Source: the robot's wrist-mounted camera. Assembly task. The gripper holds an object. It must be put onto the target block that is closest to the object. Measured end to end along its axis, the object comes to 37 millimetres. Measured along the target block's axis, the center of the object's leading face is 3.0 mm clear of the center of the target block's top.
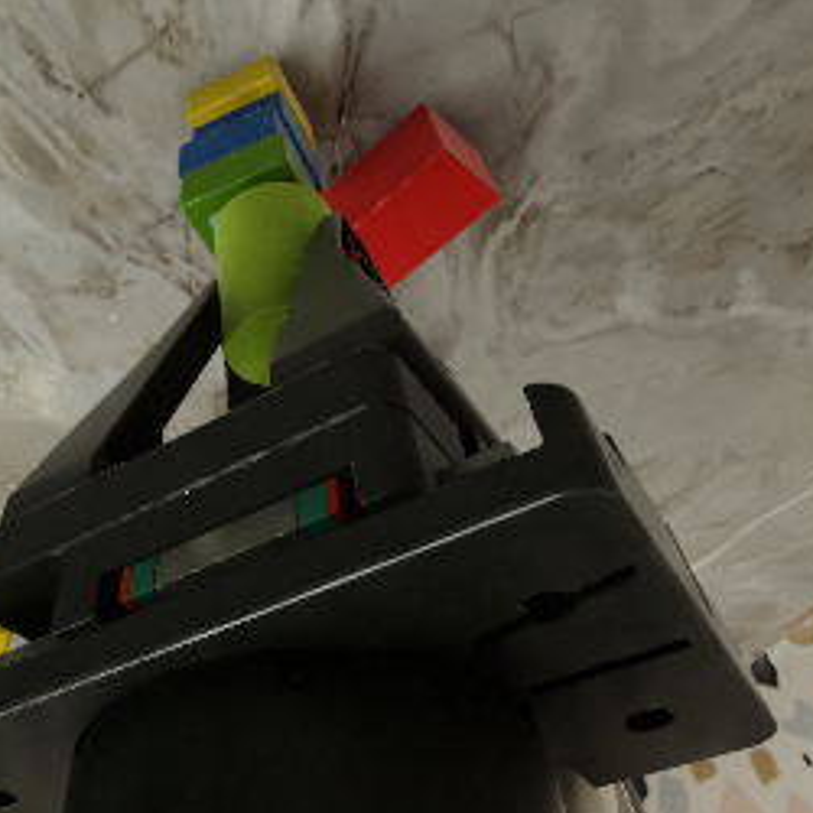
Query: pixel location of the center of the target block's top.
(256, 226)

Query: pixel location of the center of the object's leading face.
(273, 225)

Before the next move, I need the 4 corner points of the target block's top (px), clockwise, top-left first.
(175, 207), (282, 158), (333, 245), (233, 286)

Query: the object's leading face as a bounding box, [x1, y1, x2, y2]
[214, 179, 331, 266]

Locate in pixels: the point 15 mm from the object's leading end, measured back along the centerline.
(281, 270)

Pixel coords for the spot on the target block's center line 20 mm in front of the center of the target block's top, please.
(259, 280)

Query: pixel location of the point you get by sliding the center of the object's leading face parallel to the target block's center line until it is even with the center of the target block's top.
(272, 218)

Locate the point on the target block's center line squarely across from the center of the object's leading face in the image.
(257, 234)

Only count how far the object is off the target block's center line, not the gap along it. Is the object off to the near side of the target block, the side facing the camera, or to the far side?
near

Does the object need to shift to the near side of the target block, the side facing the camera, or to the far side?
far

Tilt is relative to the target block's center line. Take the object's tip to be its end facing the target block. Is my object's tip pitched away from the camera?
No.

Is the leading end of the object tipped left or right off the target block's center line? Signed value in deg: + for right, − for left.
-3

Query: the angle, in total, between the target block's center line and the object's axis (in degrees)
7
